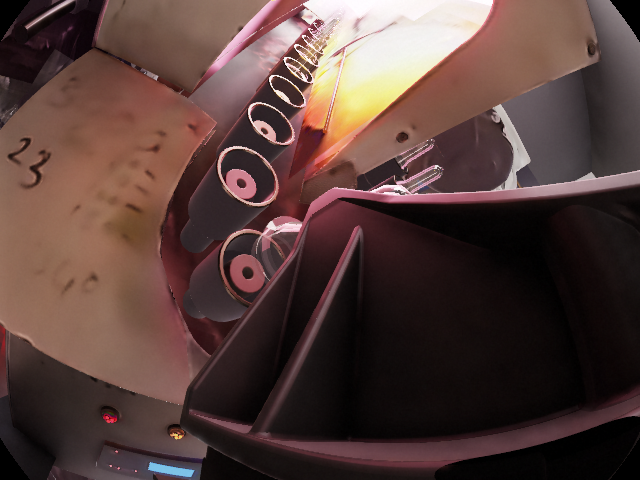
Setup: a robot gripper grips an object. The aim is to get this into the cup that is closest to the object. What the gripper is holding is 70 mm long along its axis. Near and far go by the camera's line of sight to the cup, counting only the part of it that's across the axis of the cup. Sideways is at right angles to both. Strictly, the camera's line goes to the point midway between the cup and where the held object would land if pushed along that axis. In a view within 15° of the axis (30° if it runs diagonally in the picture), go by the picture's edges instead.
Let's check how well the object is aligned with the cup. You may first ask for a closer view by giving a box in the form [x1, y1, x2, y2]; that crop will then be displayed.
[200, 180, 350, 330]
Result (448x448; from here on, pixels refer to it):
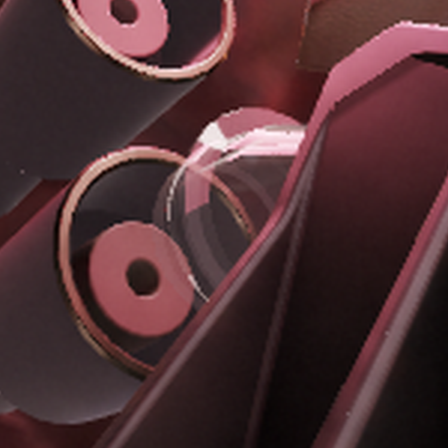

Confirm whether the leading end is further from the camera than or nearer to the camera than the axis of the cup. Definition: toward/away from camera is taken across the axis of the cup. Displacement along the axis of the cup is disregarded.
further

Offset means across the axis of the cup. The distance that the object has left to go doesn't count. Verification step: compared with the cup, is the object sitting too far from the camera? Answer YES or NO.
YES

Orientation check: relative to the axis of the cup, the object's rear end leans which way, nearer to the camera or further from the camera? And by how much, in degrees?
2° nearer

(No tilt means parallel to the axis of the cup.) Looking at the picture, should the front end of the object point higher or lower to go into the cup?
lower

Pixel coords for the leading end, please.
x=223, y=238

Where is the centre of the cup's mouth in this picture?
x=171, y=261

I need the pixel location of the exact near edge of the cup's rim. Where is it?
x=87, y=309

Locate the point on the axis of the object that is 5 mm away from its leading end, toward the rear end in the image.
x=243, y=230

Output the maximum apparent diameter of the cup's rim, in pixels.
220

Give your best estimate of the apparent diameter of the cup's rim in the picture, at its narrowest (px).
175

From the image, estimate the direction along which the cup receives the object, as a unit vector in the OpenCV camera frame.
[-0.68, 0.37, 0.63]

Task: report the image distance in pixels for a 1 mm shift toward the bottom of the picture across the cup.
6.5

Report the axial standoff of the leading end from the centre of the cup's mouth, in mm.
7.7

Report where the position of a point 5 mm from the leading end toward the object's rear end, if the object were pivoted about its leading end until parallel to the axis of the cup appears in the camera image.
x=243, y=227
